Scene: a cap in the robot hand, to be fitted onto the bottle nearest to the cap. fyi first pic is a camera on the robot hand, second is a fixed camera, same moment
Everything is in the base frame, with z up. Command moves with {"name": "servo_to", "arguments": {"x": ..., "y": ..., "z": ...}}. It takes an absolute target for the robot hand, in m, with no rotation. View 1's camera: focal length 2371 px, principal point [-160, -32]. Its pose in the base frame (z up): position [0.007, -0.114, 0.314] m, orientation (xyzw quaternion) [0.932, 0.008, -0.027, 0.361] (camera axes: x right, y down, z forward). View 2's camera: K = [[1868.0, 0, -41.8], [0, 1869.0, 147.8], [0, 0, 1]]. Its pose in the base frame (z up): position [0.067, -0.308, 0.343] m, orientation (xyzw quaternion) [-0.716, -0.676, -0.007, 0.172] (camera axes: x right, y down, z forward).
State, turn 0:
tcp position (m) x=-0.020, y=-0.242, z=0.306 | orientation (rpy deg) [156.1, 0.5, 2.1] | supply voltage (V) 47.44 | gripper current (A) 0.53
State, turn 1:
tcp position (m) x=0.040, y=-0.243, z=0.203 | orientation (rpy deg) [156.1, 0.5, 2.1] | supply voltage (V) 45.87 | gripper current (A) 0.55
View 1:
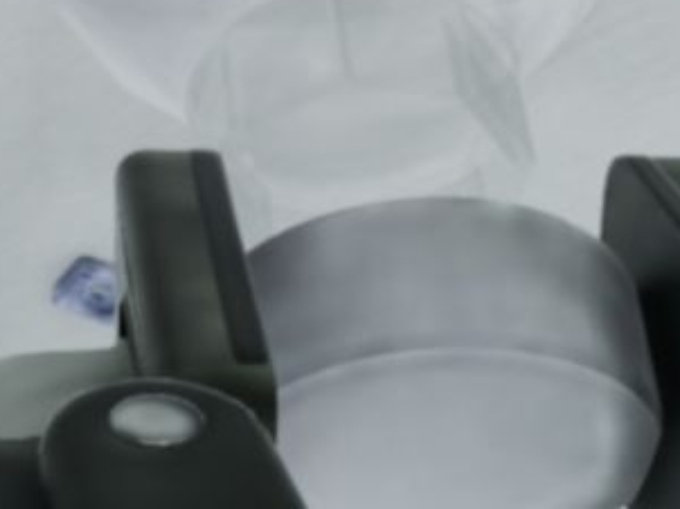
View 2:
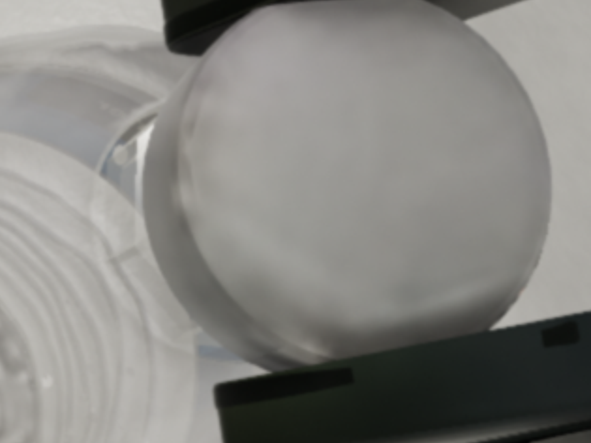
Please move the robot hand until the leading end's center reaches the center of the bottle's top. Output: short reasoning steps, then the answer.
Now at x=0.040, y=-0.243, z=0.203
Move by x=-0.002, y=0.000, z=-0.012
x: 0.040 - 0.002 = 0.038
y: -0.243 + 0.000 = -0.243
z: 0.203 - 0.012 = 0.191
Answer: {"name": "servo_to", "arguments": {"x": 0.038, "y": -0.243, "z": 0.191}}
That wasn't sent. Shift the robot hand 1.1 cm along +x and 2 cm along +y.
{"name": "servo_to", "arguments": {"x": 0.051, "y": -0.223, "z": 0.203}}
